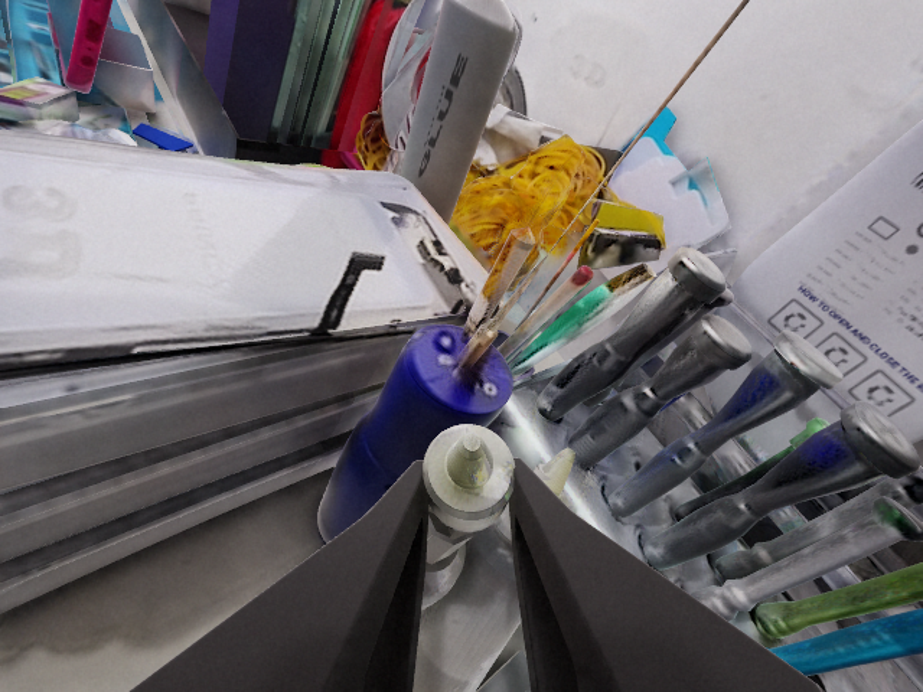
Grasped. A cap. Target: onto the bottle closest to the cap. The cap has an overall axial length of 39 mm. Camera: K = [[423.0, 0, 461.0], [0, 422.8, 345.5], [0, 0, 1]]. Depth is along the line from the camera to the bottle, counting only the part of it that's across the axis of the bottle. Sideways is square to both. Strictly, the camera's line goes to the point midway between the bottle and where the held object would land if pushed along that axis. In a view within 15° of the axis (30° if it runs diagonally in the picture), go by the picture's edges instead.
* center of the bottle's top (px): (451, 513)
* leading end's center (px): (466, 489)
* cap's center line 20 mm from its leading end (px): (467, 468)
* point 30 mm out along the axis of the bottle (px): (496, 469)
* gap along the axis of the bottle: 16 mm
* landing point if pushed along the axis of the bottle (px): (444, 511)
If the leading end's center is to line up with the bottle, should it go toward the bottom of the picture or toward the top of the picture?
down
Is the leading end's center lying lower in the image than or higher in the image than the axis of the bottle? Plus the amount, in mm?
2 mm higher
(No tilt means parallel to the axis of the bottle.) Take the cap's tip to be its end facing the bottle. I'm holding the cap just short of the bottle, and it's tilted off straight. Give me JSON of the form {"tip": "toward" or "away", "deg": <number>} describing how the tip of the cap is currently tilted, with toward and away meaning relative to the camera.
{"tip": "away", "deg": 25}
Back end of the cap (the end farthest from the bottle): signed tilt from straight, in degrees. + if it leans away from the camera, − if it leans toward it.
-25°
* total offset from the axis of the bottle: 2 mm
